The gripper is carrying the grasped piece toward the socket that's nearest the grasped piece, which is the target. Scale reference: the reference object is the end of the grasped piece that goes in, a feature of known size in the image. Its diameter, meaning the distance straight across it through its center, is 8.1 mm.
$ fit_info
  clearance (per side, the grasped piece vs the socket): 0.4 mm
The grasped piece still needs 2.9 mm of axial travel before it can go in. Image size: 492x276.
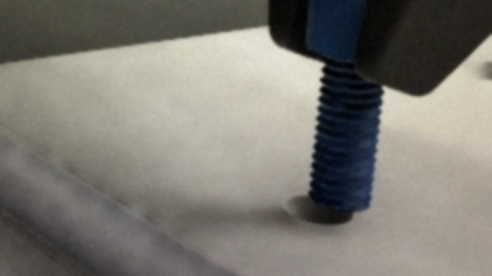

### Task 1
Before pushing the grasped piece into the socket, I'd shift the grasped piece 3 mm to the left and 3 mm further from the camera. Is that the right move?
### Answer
Yes. It's already straight, so go ahead.

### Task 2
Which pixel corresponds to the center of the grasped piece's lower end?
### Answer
[339, 200]

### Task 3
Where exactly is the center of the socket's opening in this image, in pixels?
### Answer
[318, 209]

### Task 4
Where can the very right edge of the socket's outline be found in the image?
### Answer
[352, 215]

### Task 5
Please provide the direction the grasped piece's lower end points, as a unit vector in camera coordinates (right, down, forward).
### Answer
[-0.05, 0.98, 0.19]

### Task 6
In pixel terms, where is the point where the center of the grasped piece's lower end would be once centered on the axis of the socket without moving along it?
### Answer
[320, 189]

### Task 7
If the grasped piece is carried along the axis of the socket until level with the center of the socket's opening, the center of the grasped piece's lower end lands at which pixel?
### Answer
[336, 220]

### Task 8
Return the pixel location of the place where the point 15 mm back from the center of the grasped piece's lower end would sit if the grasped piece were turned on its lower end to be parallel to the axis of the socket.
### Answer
[353, 92]

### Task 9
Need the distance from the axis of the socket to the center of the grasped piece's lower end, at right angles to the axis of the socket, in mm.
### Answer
4
